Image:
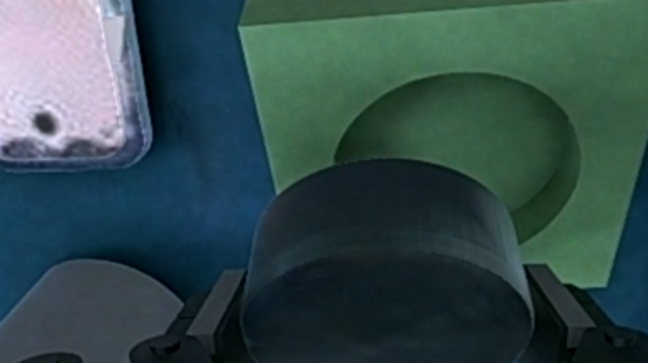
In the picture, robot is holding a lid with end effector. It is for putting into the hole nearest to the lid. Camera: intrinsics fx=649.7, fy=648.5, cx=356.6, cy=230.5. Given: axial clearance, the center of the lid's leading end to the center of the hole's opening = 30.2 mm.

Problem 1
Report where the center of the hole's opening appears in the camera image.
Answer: (454, 180)

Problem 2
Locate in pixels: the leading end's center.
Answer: (384, 252)

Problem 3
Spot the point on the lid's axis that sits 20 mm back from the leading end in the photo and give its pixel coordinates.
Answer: (386, 324)

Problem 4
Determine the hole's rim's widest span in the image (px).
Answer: 251 px

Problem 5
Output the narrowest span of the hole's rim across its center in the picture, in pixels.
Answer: 188 px

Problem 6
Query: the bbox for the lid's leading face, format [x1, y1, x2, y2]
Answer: [254, 156, 514, 323]

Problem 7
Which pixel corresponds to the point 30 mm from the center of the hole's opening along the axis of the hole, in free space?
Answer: (467, 261)

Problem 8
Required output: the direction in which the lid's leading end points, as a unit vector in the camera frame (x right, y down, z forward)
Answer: [0.00, -0.75, 0.66]

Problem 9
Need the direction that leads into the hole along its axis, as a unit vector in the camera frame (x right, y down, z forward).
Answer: [0.00, -0.70, 0.71]

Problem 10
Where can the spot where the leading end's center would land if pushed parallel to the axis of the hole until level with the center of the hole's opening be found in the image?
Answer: (381, 171)

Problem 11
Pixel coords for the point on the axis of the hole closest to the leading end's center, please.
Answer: (467, 261)

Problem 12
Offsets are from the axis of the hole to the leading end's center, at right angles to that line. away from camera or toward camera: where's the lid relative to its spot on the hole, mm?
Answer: toward camera, 5.8 mm

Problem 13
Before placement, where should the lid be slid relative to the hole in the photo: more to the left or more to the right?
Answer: It should be slid more to the right.

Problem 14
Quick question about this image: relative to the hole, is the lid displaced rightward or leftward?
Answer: It's displaced leftward.

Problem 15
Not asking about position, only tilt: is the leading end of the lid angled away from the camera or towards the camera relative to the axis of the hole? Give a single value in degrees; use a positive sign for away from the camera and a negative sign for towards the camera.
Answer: -4

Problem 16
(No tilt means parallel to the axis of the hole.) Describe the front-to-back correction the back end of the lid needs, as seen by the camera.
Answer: Leaning toward the camera
